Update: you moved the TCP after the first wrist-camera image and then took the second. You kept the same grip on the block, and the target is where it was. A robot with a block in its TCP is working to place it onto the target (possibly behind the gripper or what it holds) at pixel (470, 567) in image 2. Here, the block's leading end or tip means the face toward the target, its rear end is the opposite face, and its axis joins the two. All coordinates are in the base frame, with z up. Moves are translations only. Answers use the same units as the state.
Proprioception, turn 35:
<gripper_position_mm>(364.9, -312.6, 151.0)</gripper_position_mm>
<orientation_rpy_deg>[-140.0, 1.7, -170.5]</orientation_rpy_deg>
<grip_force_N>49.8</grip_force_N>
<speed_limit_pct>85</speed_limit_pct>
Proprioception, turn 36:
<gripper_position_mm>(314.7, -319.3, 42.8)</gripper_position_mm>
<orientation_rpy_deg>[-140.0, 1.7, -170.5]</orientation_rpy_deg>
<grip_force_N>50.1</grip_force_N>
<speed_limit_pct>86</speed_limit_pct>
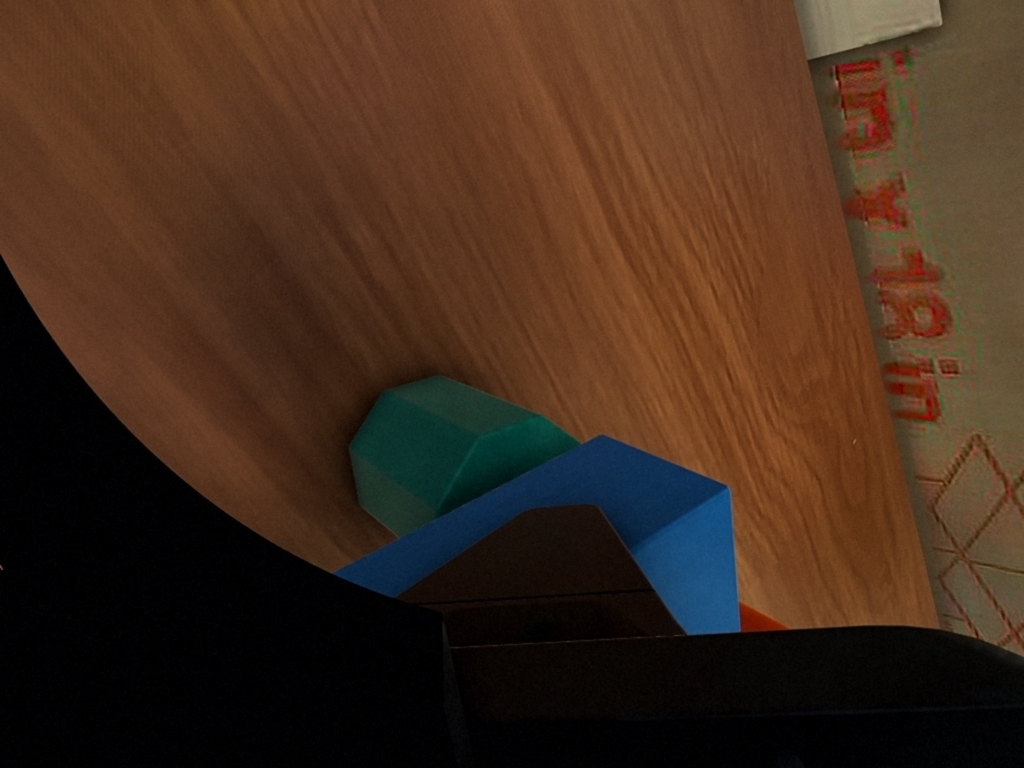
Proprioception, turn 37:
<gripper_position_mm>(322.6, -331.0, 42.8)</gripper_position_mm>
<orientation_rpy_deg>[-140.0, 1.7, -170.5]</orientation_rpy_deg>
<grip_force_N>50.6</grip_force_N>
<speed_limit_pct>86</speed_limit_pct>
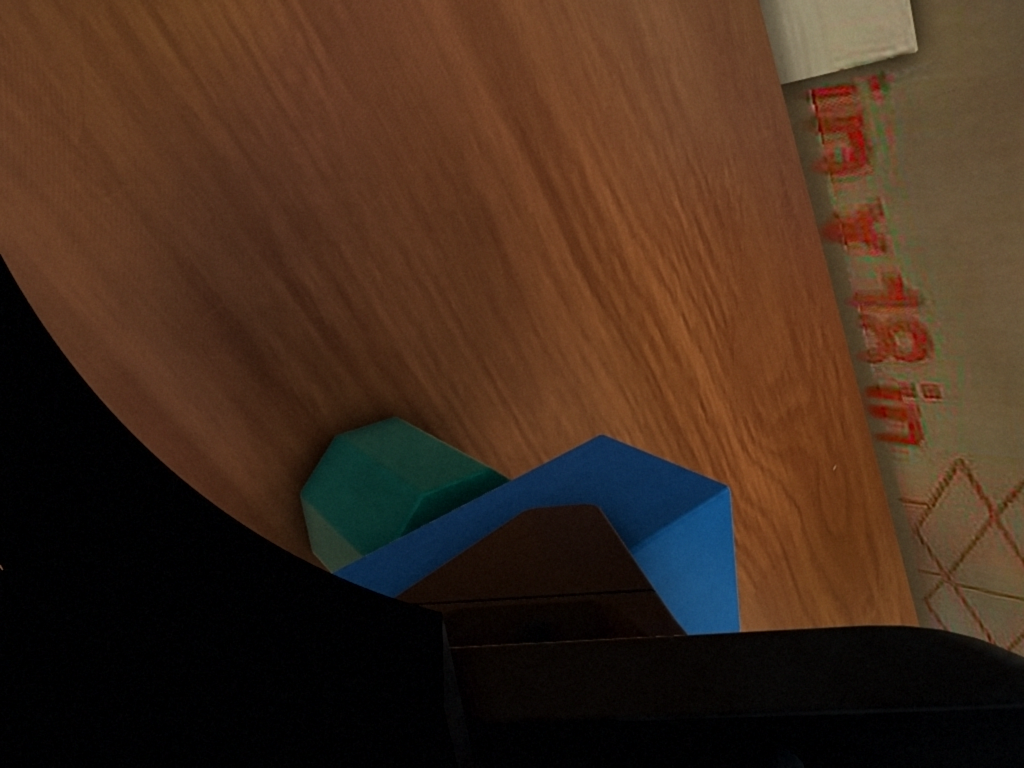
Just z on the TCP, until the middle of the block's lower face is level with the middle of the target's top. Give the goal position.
(322.6, -331.0, 31.3)

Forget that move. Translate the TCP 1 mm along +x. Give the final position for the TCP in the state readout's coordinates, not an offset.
(323.6, -331.0, 42.8)

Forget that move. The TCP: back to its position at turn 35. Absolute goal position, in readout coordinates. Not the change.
(364.9, -312.6, 151.0)

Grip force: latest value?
50.6 N
